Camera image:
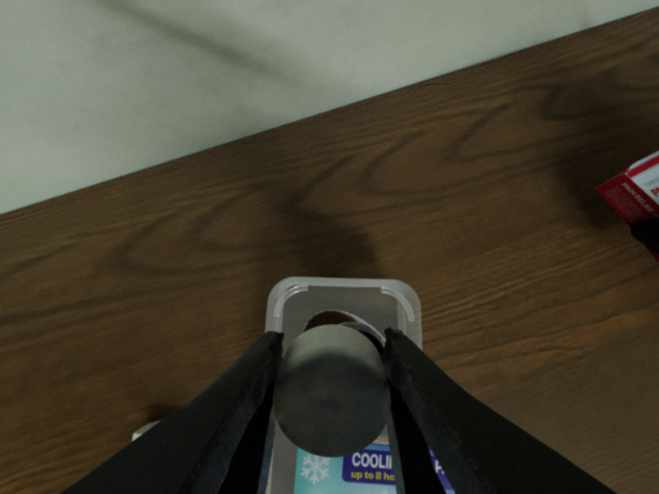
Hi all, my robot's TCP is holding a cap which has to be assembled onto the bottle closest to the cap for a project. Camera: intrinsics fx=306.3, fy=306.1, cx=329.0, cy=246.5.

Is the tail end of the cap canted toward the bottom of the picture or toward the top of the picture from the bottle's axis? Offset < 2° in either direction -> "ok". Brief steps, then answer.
Leading end at x=332, y=373
10 mm back along its center line: x=331, y=393
If it were straight, that would be at x=332, y=379
The difference has a component of 13.8 px toward the bottom of the picture
At about 4.05 px/mm, that's 13.8 / 4.05 = 3.4 mm
Its tail end leans asin(3.4 / 10) = 20° that way, so its leading end points toward the top of the picture
So: Down

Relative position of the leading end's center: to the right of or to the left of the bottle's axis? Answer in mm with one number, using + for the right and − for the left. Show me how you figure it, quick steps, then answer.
Leading end at x=332, y=373, bottle at x=354, y=364
Gap along the axis ≈ 20.4 mm
Pushed straight on, it lands at x=332, y=363
Its miss has a component of 21.9 px to the left
Scale that way ≈ 2.76 px/mm
Offset = 21.9 / 2.76 = 7.9 mm
So: -7.9

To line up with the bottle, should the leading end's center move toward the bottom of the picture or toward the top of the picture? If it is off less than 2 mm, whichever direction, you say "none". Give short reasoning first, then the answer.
Leading end at x=332, y=373, bottle at x=354, y=364
Gap along the axis ≈ 20.4 mm
Pushed straight on, it lands at x=332, y=363
Its miss has a component of 0.9 px toward the top of the picture
Scale that way ≈ 2.92 px/mm
Offset = 0.9 / 2.92 = 0.3 mm
So: none

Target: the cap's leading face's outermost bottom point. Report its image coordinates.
x=332, y=420

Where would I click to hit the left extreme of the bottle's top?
x=319, y=364

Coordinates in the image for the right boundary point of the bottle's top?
x=389, y=364

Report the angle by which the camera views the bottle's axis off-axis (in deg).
9

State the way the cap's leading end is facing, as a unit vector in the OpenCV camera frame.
[0.02, -0.12, 0.99]

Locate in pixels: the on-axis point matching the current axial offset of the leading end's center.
x=358, y=374
